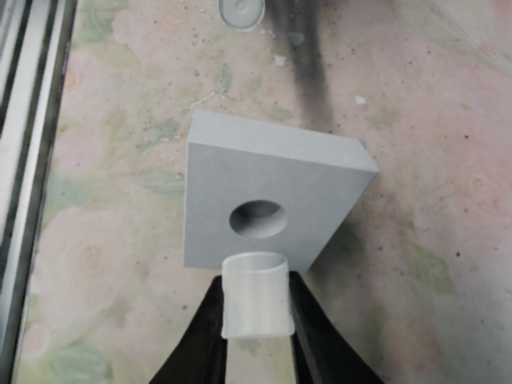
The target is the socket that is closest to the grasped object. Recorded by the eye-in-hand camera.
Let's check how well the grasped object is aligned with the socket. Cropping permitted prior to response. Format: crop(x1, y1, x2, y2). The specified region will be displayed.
crop(140, 120, 350, 330)
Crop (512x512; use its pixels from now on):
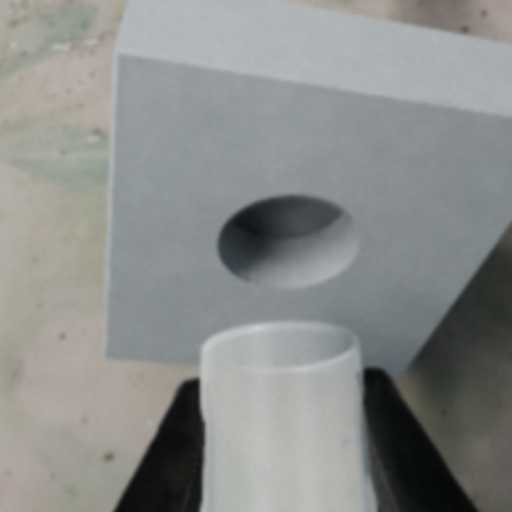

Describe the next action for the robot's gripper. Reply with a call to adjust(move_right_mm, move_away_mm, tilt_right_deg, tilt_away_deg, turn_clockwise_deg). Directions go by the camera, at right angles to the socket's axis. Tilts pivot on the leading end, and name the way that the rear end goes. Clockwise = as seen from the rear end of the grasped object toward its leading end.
adjust(2.8, 3.7, 1, -14, 0)

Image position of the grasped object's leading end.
x=280, y=347

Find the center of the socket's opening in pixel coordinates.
x=289, y=245

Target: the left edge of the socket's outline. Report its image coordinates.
x=217, y=250

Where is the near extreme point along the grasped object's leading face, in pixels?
x=277, y=320

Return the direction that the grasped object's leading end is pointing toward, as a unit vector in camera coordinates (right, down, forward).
[-0.05, -0.84, 0.55]

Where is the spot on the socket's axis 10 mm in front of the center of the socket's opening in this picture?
x=292, y=287

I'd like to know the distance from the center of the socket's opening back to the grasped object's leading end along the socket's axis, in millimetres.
24.3 mm

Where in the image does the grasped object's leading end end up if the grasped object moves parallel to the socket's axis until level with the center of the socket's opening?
x=274, y=234

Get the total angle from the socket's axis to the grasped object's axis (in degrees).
14 degrees
